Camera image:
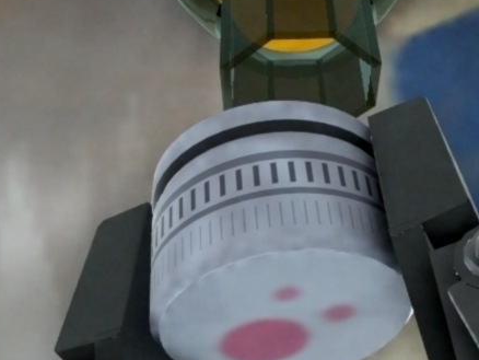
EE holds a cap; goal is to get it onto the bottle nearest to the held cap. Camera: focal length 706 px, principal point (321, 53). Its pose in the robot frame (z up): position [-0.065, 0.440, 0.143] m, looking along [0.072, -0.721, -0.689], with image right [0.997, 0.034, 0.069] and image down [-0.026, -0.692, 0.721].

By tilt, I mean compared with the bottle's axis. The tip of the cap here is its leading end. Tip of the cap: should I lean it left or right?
Right.
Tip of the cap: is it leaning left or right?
Left.
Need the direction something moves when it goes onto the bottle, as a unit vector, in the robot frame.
[0.00, 0.00, -1.00]
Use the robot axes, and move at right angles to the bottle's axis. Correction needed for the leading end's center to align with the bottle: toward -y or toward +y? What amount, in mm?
-y, 0.1 mm
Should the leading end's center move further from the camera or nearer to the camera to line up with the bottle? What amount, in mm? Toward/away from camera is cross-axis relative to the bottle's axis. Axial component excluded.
further, 0.2 mm
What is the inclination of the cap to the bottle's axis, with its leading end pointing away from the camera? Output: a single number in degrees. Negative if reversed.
5
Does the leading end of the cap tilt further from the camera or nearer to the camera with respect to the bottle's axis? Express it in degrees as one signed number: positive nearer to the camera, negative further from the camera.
-5
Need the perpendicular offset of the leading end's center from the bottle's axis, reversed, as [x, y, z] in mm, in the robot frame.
[4.3, -0.1, 0.0]
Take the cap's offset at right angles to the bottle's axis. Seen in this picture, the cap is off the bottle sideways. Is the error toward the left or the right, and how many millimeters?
Toward the left, 4.3 mm
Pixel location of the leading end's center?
(272, 184)
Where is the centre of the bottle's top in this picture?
(301, 88)
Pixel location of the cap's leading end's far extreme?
(278, 251)
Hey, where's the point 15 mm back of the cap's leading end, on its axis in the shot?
(285, 293)
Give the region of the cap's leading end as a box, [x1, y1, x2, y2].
[152, 100, 387, 252]
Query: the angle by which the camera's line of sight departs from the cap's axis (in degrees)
51 deg
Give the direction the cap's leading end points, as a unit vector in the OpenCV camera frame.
[-0.14, -0.65, 0.75]
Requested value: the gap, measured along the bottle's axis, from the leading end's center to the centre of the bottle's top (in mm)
15.7 mm
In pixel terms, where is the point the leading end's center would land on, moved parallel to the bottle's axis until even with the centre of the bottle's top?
(270, 88)
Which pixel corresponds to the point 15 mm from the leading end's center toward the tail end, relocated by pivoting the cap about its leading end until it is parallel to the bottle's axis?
(275, 300)
